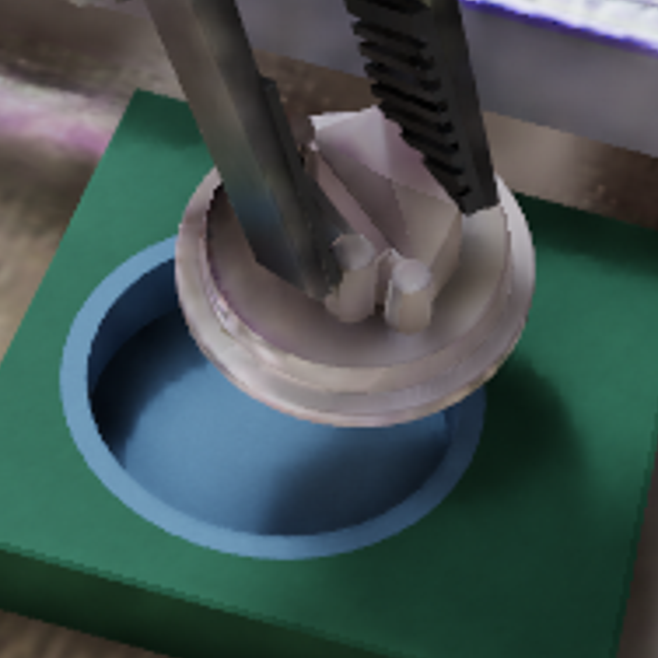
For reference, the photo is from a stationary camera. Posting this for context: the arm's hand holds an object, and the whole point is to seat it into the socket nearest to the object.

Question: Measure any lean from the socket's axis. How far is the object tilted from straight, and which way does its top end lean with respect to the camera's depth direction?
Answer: 9.2 degrees, top end toward the camera
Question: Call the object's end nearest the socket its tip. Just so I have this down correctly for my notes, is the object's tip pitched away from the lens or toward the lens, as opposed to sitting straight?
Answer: Away
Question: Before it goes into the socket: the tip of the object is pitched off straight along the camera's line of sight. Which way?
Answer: Away from the lens
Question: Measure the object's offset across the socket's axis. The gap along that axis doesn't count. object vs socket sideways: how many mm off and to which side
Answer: 11.8 mm, right
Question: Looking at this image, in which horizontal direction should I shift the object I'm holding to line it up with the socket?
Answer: To the left.
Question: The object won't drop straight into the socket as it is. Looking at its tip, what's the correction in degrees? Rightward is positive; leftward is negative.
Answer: -3.3°
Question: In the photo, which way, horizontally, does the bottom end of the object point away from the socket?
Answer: Right
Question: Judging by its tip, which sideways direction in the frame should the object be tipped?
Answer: Left
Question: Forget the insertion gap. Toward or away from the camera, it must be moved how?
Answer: Toward the camera
